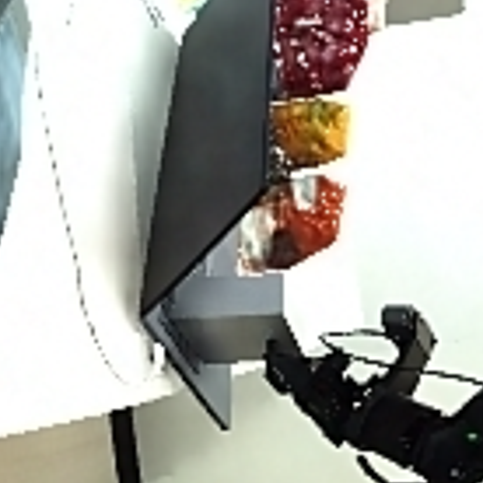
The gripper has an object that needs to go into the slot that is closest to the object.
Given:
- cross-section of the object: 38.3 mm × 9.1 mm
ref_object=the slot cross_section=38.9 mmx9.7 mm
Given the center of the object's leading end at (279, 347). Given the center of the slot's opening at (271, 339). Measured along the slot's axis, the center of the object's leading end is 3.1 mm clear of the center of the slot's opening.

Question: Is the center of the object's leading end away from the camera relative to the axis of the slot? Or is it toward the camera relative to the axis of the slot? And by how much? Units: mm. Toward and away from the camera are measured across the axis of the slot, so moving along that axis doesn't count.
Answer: Can't tell exactly from this view: somewhere between 11.0 mm toward and 17.0 mm away. A closer look or another angle would help.

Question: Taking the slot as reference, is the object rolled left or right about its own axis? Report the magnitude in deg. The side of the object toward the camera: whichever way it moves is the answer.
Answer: Hard to tell from this view: probably between 27 deg left and 9 deg right. A closer look or another angle would help.

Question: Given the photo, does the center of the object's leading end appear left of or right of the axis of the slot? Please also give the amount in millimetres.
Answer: Unclear from this view: probably between 1.0 mm right and 14.0 mm right. A closer look or another angle would help.
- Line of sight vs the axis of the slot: 62 deg
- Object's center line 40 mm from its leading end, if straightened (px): (279, 386)
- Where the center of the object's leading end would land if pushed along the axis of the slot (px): (279, 344)
